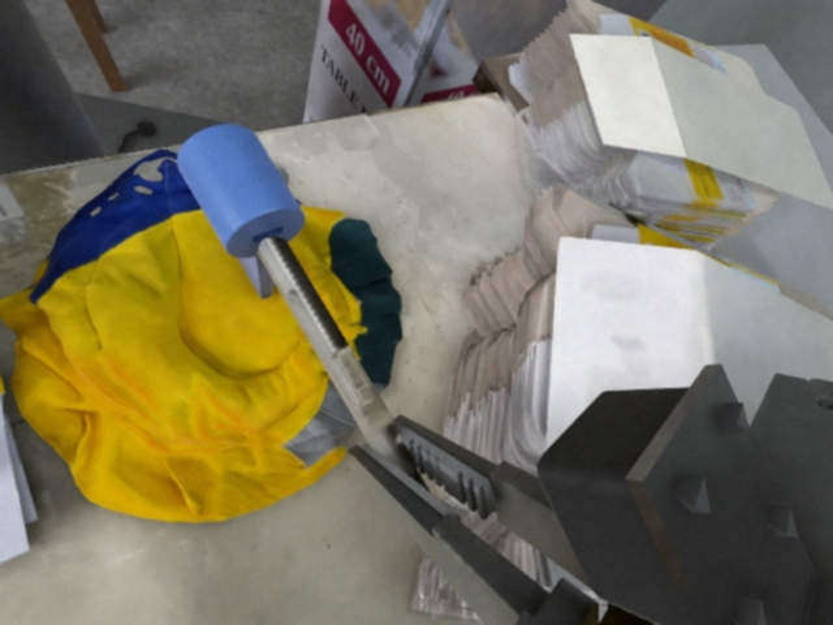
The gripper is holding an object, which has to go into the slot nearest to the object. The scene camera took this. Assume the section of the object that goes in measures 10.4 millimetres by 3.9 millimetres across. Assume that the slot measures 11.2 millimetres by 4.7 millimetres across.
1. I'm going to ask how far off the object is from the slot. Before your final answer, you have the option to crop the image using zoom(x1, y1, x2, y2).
zoom(220, 200, 360, 340)
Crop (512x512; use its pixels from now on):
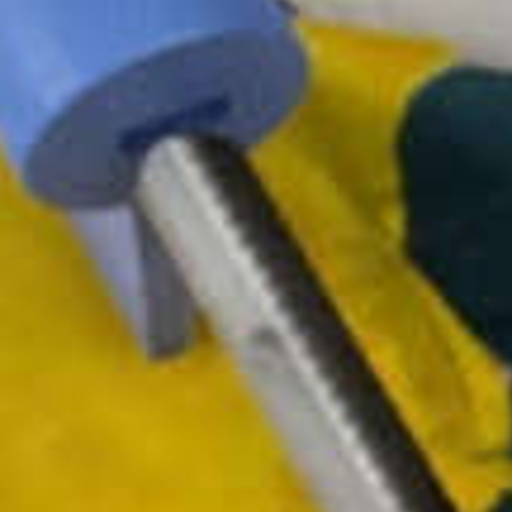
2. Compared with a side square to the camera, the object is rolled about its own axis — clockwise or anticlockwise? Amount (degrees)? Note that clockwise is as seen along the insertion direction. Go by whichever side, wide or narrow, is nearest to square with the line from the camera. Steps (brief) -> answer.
Across its leading end, its midline runs from (136, 159) to (214, 137)
Square to the camera, that would run from (137, 166) to (213, 129)
So it's rolled about 22° clockwise
=> Clockwise, 22°
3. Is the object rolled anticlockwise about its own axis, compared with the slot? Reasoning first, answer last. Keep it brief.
Across its leading end, its midline runs from (136, 159) to (214, 137)
Matched to the slot, that would run from (136, 162) to (214, 134)
So it's rolled about 8° clockwise
=> No
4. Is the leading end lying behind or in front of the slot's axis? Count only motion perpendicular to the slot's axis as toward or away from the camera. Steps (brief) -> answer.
Leading end at (175, 148), slot at (174, 125)
Gap along the axis ≈ 0.8 mm
Pushed straight in, it lands at (171, 141)
Its miss has a component of 12.8 px away from the viewer
Scale that way ≈ 4.54 px/mm
Offset = 12.8 / 4.54 = 2.8 mm
=> Behind
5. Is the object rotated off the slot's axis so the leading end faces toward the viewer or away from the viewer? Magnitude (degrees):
Away, 3°
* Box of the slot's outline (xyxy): [118, 93, 228, 157]
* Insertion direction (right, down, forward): [-0.53, -0.85, 0.09]
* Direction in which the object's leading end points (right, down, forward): [-0.53, -0.83, 0.14]
